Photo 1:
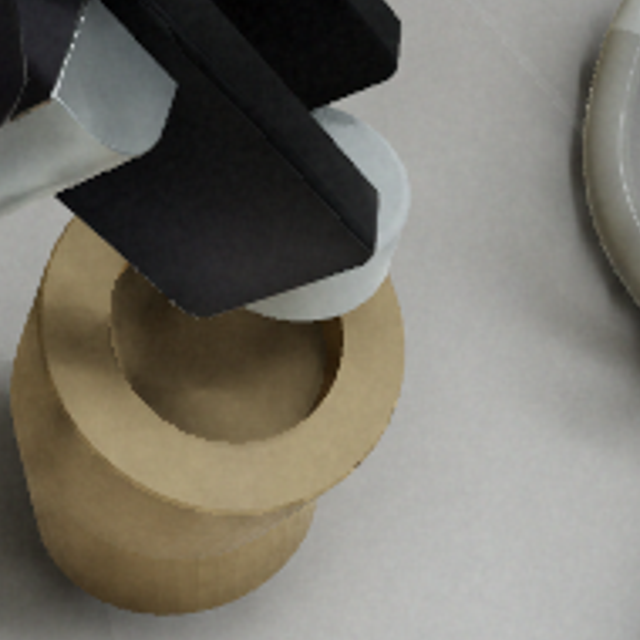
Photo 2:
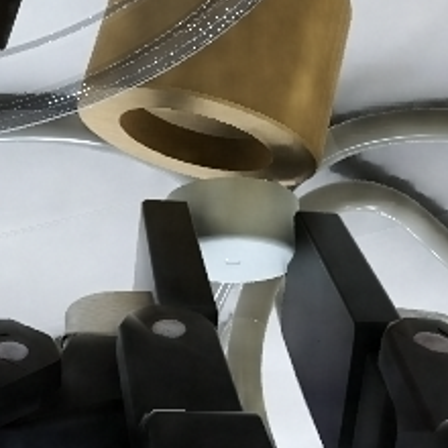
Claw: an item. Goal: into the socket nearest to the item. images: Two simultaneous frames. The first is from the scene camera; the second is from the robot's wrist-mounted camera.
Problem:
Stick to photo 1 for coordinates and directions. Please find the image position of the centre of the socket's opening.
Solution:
(228, 325)

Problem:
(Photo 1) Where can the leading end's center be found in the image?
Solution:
(289, 236)

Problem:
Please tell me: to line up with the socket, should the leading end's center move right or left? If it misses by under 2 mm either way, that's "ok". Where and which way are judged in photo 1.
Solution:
left

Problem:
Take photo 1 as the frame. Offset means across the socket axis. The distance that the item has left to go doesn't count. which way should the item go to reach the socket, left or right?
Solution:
left

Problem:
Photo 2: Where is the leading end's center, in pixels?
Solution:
(231, 203)

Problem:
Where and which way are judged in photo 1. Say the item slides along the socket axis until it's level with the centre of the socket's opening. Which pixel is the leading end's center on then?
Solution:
(269, 262)

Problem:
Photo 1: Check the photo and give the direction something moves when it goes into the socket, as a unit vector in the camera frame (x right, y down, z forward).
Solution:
[-0.35, 0.29, 0.89]

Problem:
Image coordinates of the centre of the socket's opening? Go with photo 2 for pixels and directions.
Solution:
(194, 140)

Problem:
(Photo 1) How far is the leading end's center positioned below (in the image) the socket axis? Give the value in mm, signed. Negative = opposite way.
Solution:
-8.0

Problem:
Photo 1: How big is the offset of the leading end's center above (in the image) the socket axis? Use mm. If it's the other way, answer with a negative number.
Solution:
+8.0

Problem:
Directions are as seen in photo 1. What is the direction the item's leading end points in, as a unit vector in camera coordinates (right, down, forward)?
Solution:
[-0.23, 0.53, 0.82]

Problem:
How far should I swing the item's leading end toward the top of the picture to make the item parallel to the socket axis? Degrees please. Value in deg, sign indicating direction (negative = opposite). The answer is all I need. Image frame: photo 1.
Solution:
+14

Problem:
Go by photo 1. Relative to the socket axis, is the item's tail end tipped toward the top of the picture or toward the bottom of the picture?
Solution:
up

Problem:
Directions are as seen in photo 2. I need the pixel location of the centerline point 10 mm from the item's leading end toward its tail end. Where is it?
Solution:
(232, 261)

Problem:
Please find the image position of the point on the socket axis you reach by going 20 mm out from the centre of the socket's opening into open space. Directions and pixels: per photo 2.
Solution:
(163, 257)

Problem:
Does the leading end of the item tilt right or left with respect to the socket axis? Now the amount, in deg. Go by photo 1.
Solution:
7° right

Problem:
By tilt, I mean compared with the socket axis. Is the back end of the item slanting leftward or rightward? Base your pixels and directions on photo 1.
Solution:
It slants leftward.

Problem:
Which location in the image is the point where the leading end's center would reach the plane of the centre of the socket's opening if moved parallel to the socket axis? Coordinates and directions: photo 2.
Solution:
(241, 160)

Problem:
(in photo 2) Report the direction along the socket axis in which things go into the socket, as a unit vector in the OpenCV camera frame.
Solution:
[0.27, -0.88, 0.39]

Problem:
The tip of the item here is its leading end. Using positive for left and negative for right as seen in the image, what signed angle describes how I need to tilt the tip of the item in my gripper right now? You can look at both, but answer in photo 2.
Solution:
-14°

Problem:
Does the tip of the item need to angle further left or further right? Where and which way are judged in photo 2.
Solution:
Further right
